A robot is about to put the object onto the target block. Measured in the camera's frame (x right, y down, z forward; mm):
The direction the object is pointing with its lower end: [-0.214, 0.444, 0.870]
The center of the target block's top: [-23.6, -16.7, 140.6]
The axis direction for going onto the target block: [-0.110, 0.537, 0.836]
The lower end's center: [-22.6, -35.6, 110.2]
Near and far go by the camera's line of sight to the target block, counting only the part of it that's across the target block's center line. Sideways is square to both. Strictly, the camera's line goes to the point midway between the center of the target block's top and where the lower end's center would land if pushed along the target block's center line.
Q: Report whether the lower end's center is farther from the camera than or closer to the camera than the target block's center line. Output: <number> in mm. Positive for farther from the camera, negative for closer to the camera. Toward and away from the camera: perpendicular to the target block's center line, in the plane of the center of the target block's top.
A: -0.1

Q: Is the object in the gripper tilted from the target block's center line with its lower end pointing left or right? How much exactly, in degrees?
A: 5° left

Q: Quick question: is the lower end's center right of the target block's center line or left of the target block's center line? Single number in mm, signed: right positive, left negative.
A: -3.0

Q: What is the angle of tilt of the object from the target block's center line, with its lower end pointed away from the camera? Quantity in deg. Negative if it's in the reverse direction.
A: 6
